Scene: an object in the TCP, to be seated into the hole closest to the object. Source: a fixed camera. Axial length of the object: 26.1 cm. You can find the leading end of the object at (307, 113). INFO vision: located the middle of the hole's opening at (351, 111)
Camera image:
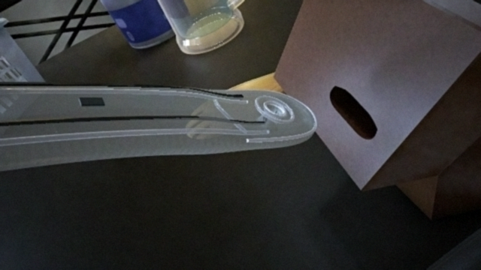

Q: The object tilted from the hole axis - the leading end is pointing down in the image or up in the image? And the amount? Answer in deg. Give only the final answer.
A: 1° up

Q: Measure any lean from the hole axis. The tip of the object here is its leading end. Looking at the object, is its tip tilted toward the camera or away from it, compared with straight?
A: away

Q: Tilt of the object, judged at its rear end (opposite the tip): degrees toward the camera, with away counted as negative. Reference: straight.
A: 10°
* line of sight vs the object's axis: 40°
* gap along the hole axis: 20.2 mm
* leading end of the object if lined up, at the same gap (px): (306, 113)
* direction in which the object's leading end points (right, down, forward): [0.79, -0.08, 0.60]
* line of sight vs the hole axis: 43°
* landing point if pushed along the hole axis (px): (352, 111)
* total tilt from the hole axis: 10°
